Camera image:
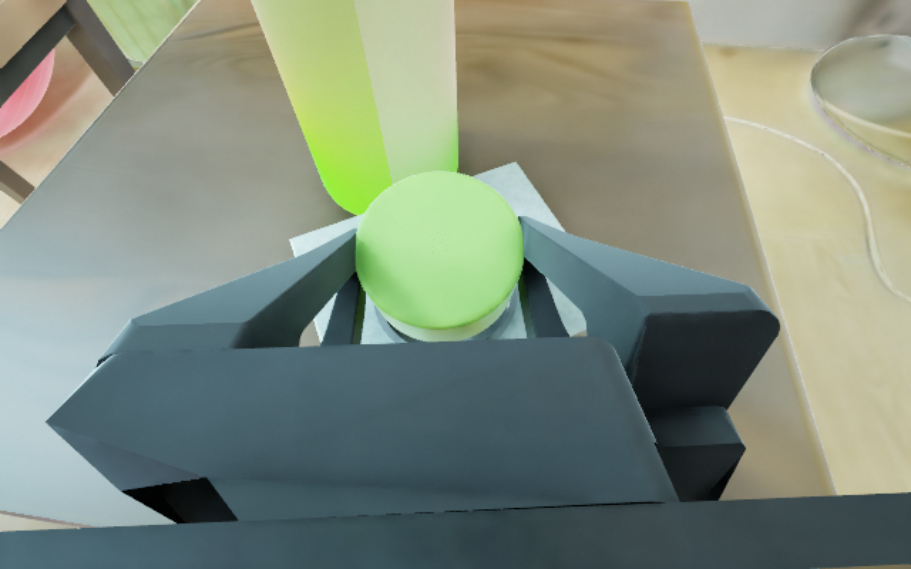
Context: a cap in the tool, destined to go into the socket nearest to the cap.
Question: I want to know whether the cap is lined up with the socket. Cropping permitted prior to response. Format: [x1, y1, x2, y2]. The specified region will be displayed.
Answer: [280, 170, 550, 440]
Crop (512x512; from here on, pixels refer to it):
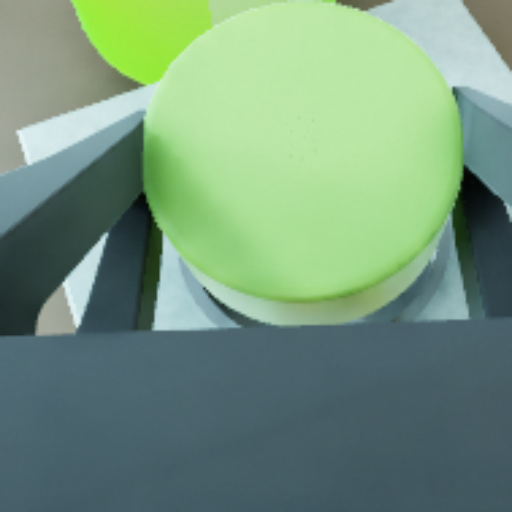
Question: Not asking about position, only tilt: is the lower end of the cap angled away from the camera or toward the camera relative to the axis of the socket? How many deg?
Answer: Away, 11 degrees
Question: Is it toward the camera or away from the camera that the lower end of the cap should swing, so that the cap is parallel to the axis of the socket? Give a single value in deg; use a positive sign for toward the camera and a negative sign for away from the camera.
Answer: +11
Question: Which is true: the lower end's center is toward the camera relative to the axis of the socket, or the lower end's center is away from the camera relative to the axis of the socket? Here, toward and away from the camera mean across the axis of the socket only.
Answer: Toward
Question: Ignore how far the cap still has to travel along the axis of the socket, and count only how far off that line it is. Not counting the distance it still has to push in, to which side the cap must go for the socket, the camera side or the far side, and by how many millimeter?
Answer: To the far side, 4.6 mm.
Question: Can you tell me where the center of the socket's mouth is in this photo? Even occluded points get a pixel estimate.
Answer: [313, 229]
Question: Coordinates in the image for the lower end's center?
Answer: [307, 190]
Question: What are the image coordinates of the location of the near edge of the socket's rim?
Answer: [323, 345]
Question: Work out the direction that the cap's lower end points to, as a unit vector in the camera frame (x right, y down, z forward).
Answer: [0.01, 0.31, 0.95]
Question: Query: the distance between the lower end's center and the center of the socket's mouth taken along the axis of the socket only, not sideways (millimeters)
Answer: 22.4 mm
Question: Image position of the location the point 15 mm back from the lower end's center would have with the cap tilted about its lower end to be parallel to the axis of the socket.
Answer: [303, 140]
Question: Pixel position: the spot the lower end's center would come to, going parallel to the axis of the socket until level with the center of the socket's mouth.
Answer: [313, 249]
